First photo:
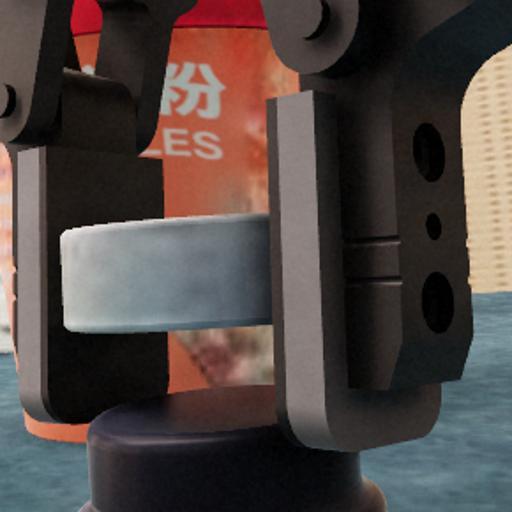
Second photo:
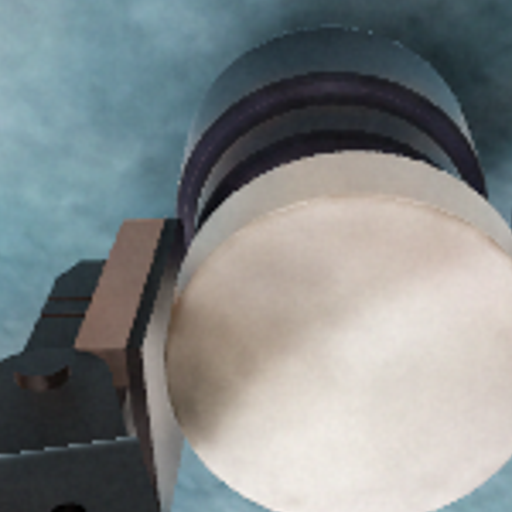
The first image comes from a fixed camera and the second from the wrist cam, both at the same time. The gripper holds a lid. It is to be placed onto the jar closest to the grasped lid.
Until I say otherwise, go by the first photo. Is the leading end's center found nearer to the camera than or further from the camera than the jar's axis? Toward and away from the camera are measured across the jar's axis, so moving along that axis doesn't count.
Nearer
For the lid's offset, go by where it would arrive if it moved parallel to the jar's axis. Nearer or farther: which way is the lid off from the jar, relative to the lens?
Nearer
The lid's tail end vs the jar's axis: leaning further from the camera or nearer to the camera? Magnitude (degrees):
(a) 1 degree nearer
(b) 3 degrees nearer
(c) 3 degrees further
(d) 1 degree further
c
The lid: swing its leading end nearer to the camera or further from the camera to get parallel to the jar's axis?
Further
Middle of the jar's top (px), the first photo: (219, 406)
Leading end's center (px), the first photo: (221, 319)
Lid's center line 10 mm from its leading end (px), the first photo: (216, 241)
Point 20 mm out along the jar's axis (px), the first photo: (207, 250)
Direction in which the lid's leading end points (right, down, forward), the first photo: [0.06, 0.99, -0.13]
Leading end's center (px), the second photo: (354, 317)
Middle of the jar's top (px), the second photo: (336, 269)
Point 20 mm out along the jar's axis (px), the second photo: (343, 361)
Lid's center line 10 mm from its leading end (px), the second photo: (357, 362)
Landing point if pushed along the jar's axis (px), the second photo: (349, 268)
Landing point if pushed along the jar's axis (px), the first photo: (228, 407)
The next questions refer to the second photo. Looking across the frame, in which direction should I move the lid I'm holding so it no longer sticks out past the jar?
To the left.
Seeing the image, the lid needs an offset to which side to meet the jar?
The left
